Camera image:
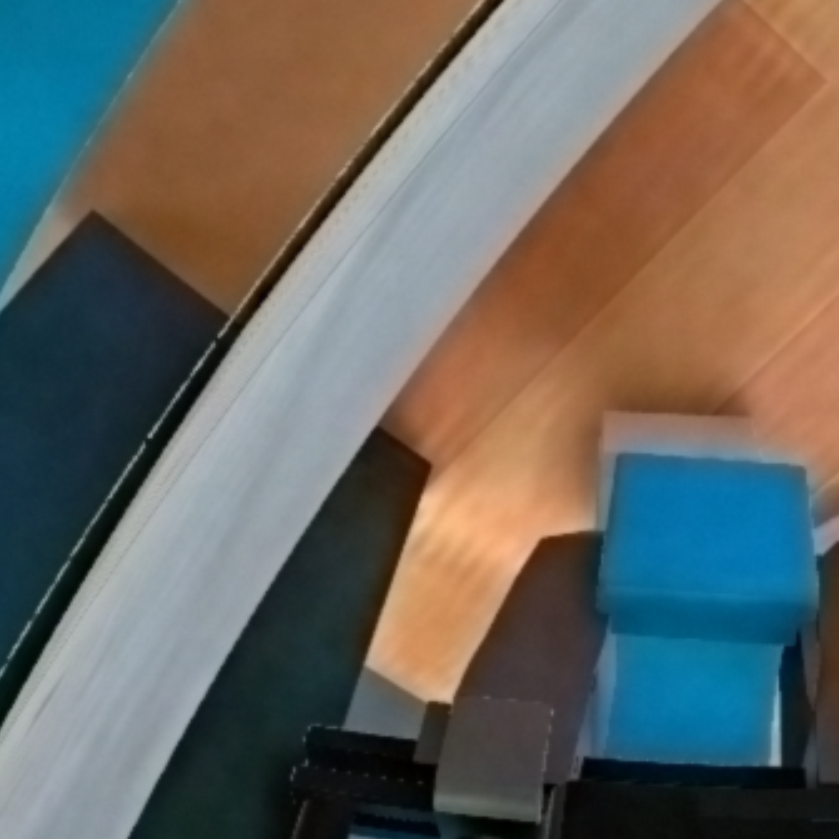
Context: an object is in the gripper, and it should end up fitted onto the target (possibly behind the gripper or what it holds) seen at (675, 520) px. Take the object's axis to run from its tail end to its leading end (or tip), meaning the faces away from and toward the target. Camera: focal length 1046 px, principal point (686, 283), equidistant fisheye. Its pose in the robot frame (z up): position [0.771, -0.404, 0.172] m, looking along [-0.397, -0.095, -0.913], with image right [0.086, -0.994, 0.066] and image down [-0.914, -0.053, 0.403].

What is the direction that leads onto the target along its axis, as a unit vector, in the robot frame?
[0.00, 0.00, -1.00]

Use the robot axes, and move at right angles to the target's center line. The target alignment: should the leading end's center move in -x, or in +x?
-x

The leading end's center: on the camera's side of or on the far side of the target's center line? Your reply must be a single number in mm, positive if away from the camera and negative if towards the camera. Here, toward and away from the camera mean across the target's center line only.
-2

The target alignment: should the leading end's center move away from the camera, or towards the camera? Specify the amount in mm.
away, 2 mm

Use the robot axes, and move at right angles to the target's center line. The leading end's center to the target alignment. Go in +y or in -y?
+y

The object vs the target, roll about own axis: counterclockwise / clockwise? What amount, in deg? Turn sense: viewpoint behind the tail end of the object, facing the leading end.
0 deg

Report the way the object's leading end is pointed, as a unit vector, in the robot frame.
[0.10, -0.09, -0.99]

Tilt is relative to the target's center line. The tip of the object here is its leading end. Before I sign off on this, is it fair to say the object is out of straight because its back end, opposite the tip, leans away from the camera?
Yes

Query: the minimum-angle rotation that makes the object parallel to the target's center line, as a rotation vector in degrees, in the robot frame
[5, 6, 0]

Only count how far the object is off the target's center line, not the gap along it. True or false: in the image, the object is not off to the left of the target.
True

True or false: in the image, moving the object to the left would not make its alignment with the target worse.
True
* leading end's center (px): (695, 592)
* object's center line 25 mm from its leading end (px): (692, 709)
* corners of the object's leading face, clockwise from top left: (616, 445), (807, 460), (759, 706), (605, 695)
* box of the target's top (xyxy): [594, 450, 761, 581]
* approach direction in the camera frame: [-0.07, -0.40, 0.91]
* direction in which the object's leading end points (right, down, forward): [0.03, -0.48, 0.88]
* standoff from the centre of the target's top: 23 mm
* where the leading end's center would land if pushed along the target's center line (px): (686, 511)
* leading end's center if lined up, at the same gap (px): (683, 601)
